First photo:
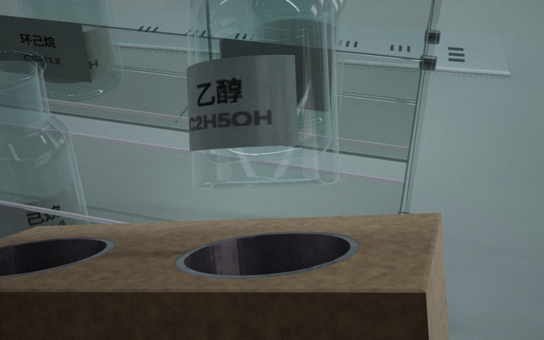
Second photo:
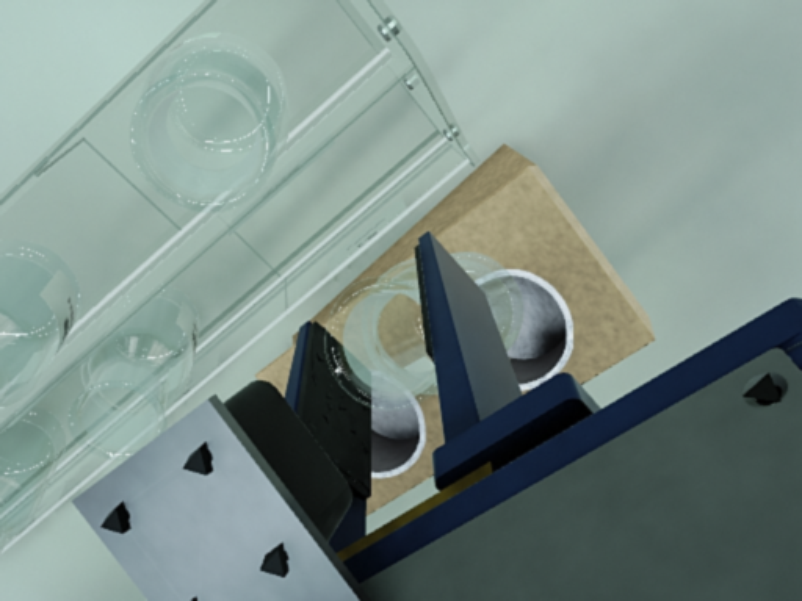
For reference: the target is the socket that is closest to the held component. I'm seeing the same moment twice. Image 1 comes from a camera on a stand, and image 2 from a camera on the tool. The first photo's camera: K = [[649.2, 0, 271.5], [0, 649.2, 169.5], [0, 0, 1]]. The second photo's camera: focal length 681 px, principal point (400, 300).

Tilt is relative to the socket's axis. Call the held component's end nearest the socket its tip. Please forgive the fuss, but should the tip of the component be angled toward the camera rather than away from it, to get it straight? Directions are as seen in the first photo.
No

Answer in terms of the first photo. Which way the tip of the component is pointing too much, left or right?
It points too much to the left.

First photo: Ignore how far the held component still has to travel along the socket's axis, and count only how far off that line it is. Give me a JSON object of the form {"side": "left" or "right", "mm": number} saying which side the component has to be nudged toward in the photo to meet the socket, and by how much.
{"side": "left", "mm": 1.4}

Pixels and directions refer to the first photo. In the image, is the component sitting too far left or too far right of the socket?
Right

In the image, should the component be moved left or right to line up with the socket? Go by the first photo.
Left

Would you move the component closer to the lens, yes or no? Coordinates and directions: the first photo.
Yes

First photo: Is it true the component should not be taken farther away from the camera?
Yes

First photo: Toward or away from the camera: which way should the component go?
Toward the camera
